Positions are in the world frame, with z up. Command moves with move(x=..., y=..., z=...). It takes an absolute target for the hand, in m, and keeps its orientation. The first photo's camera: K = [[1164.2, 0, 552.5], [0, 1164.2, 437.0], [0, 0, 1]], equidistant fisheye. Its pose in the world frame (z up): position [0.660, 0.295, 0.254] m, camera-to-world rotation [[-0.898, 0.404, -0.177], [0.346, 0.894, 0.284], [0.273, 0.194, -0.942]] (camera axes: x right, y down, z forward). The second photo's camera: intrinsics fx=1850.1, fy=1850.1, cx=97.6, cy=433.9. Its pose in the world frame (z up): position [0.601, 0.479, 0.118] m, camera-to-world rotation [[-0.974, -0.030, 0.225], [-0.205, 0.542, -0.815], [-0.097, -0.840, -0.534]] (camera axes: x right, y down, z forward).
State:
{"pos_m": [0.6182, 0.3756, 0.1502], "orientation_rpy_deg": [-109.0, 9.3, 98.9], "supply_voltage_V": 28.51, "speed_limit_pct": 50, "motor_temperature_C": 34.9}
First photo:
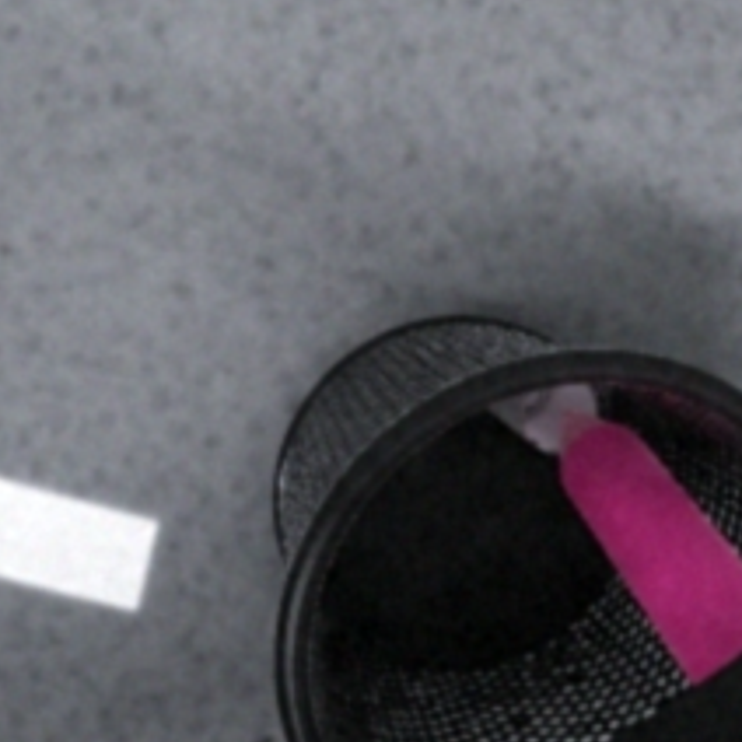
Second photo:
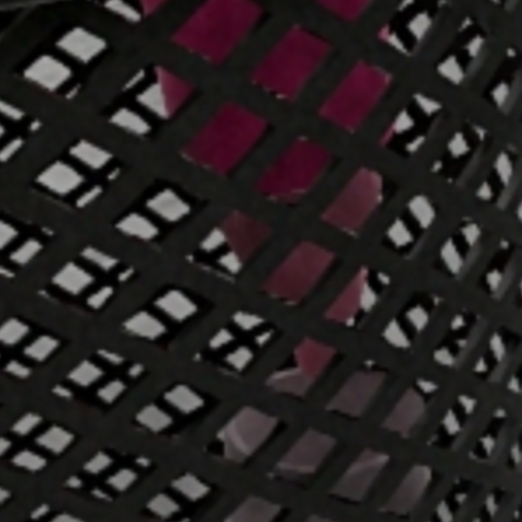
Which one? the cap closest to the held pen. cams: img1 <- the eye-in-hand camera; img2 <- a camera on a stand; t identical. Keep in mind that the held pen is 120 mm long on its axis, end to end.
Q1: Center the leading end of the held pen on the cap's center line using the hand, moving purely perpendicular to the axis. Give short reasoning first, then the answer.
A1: Now at [0.6182, 0.3756, 0.1502]
Move by [0.0001, 0.0002, 0.0000]
x: 0.6182 + 0.0001 = 0.6183
y: 0.3756 + 0.0002 = 0.3758
z: 0.1502 + 0.0000 = 0.1502
Final answer: move(x=0.6183, y=0.3758, z=0.1502)
